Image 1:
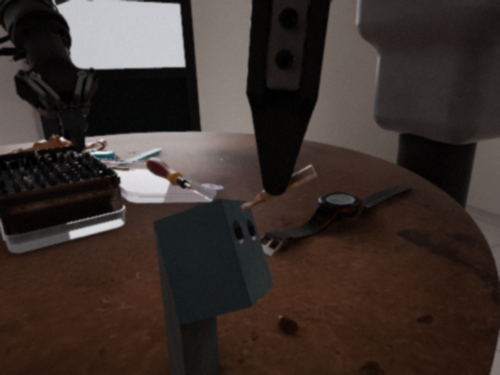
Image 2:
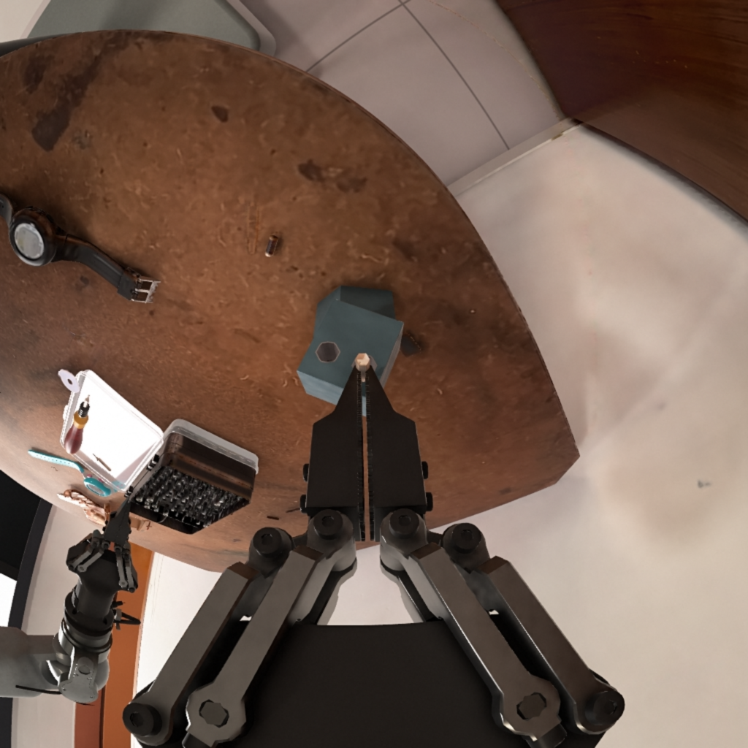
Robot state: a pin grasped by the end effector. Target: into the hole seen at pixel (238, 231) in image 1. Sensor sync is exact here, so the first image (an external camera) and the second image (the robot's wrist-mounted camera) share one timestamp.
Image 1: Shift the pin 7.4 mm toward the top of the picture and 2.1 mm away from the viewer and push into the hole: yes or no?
No. That move goes the wrong way. Tilt the pin's rear end 9° toward the bottom of the picture and 3° away from the viewer, pivoting on its leading end. Move the pin 7.4 mm toward the bottom of the picture and 2.1 mm away from the viewer. Then push it straight in.
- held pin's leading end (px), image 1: (242, 208)
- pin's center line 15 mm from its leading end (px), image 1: (278, 189)
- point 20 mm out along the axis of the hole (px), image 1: (290, 215)
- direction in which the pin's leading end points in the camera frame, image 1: [-0.84, 0.46, 0.29]
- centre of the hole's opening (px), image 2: (364, 365)
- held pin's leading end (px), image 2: (363, 379)
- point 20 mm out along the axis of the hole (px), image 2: (363, 342)
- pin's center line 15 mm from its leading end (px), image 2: (363, 369)
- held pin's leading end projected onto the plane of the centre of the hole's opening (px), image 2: (363, 383)
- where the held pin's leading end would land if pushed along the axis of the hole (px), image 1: (230, 212)

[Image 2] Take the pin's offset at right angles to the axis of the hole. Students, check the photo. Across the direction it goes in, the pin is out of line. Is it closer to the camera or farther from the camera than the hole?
Closer

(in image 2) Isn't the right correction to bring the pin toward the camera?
No
